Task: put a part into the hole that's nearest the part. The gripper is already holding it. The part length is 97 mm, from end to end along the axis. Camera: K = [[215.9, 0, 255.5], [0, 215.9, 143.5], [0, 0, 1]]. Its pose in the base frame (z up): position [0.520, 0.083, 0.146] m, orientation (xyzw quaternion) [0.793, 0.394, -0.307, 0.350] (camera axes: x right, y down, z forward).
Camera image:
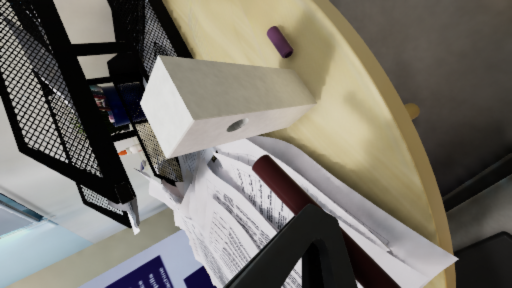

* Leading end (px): (258, 160)
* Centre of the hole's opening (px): (237, 125)
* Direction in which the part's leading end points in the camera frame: [-0.68, -0.68, 0.27]
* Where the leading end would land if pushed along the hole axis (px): (235, 121)
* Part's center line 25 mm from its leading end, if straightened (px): (284, 204)

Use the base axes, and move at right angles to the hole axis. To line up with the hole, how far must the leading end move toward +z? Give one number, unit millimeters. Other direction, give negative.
-4

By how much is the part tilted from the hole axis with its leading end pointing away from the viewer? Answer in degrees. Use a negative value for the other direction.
5

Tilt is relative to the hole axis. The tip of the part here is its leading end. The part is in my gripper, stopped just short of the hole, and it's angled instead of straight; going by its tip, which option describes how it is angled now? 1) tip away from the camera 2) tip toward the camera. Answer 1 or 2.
1

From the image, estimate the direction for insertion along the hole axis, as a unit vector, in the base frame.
[-1.00, 0.00, 0.00]

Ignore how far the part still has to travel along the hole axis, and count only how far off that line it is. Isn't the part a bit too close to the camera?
Yes

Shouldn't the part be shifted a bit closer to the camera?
No

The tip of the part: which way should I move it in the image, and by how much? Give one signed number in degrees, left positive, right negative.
-13°

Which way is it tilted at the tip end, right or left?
left

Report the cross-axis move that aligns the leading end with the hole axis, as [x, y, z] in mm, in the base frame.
[0.0, -5.8, -3.8]

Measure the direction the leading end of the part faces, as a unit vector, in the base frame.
[-0.97, -0.19, 0.15]
